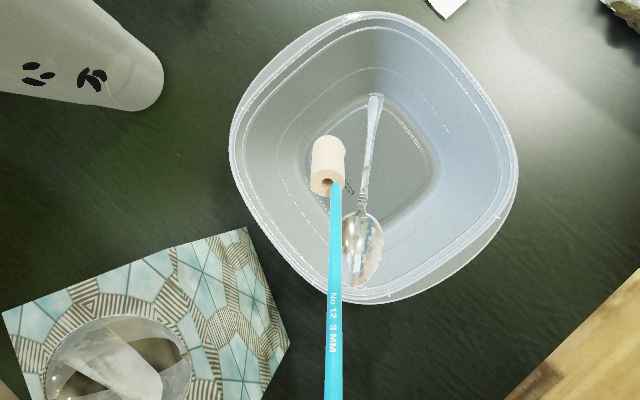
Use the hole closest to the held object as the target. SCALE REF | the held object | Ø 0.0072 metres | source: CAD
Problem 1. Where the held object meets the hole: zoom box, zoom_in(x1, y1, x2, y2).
zoom_in(290, 130, 390, 230)
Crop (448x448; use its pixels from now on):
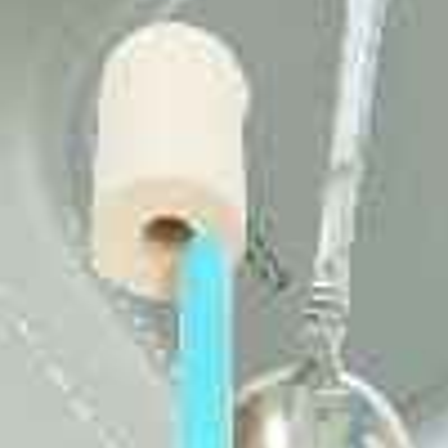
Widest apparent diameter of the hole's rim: 57 px
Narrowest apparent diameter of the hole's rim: 46 px
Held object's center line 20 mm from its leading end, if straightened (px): (206, 335)
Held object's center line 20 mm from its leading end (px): (204, 339)
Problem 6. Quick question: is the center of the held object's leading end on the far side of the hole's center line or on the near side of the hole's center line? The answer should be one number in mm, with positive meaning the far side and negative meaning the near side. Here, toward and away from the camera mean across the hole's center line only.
1
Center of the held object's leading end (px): (205, 251)
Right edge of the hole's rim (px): (196, 239)
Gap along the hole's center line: 2 mm
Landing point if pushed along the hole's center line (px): (205, 242)
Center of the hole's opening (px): (168, 239)
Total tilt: 2.3°
